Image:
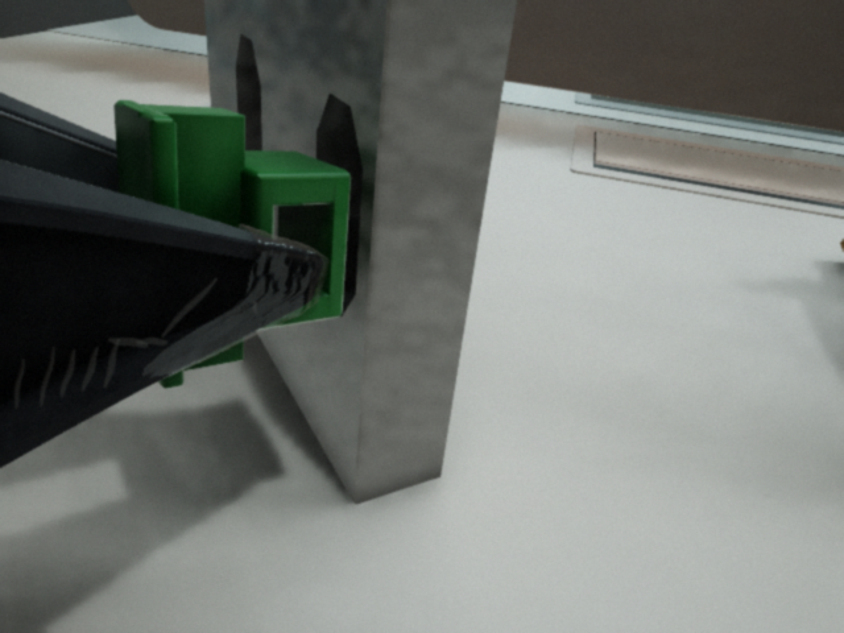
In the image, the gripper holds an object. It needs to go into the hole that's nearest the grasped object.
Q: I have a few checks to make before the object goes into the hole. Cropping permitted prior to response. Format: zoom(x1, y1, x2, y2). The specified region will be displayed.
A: zoom(160, 0, 660, 500)
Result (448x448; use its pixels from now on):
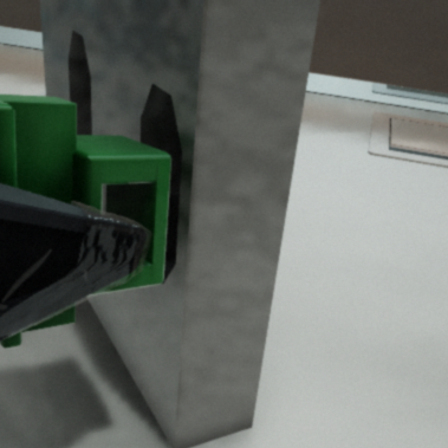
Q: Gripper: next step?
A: Tilt the object's back end 3° toward the bottom of the picture and 8° away from the viewer, pivoting on its leading end. Move the object 3.8 mm toward the top of the picture and 7.1 mm away from the viewer. Then push it straight in.
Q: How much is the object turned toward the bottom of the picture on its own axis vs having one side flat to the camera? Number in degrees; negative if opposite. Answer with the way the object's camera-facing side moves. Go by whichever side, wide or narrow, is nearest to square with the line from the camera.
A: 17
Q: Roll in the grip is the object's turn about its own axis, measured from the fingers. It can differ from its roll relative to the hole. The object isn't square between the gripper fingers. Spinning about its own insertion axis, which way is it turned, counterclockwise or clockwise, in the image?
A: counterclockwise
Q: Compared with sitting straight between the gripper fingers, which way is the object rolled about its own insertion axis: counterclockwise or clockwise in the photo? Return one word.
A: counterclockwise
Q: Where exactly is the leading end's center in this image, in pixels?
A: (144, 208)
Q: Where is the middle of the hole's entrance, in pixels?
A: (158, 189)
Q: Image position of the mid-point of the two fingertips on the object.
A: (101, 226)
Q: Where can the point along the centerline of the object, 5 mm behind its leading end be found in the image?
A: (123, 210)
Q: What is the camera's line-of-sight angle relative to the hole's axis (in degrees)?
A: 69°
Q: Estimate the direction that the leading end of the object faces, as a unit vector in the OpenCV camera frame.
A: [0.80, -0.14, 0.58]
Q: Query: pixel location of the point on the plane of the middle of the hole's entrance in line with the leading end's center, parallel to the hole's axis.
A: (171, 205)
